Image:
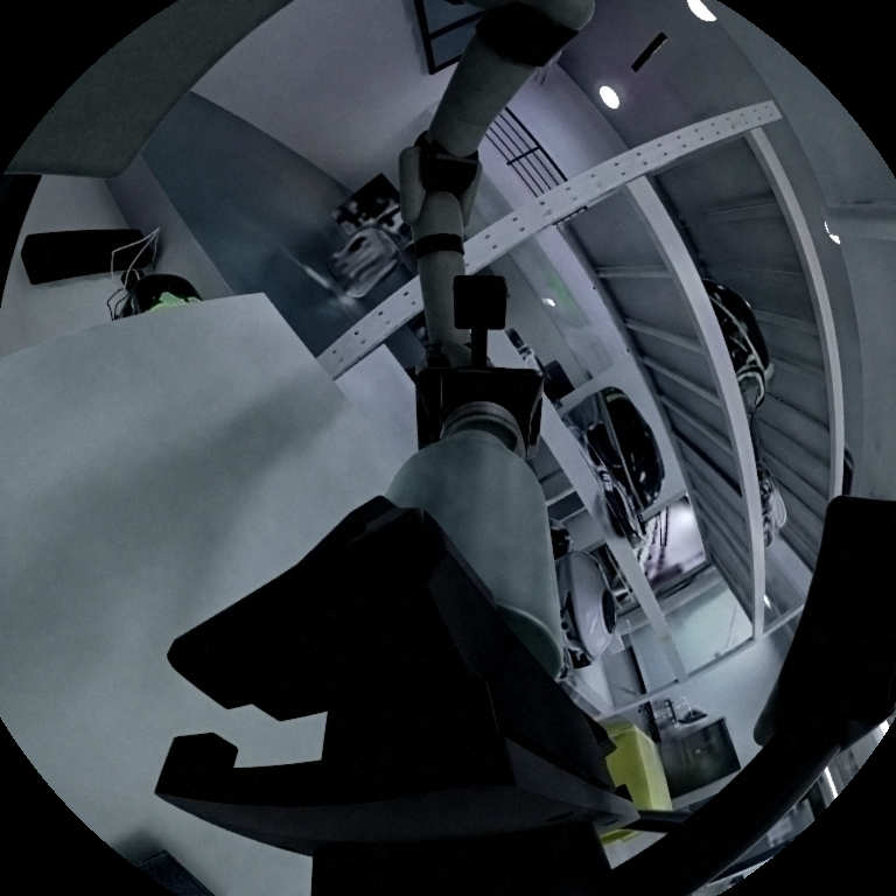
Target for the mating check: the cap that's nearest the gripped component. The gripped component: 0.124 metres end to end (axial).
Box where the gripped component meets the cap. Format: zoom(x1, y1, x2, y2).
zoom(340, 370, 550, 580)
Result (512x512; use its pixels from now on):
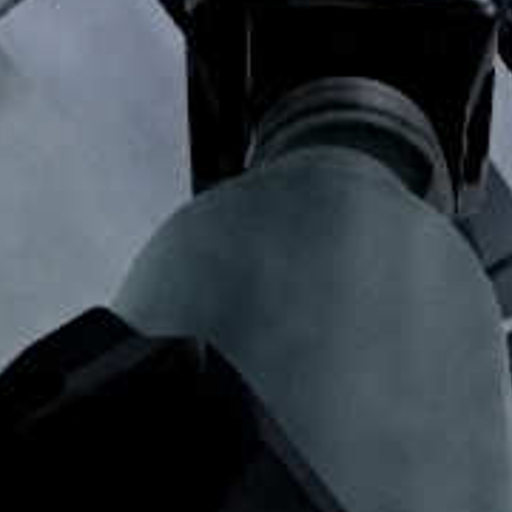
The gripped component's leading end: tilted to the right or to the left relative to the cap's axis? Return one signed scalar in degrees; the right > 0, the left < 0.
4
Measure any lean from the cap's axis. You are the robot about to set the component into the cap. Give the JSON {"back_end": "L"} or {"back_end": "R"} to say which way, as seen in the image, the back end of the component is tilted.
{"back_end": "L"}
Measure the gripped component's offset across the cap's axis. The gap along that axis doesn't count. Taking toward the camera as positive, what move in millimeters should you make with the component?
1.7 mm
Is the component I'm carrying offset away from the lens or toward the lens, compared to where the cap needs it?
It's offset away from the lens.
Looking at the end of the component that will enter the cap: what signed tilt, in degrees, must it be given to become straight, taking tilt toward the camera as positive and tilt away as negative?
-2°
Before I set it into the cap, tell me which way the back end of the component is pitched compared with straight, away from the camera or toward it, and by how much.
Away from the camera by 2°
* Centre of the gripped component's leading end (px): [328, 230]
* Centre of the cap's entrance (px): [346, 213]
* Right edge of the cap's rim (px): [446, 213]
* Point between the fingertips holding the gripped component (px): [211, 503]
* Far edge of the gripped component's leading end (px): [328, 306]
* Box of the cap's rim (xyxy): [246, 119, 444, 299]
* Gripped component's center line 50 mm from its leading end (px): [306, 361]
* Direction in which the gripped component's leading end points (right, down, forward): [0.14, -0.44, 0.89]
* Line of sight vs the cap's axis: 25°
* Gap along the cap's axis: 5.1 mm
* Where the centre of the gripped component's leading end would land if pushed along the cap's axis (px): [328, 220]
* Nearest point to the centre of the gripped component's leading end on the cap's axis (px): [346, 223]
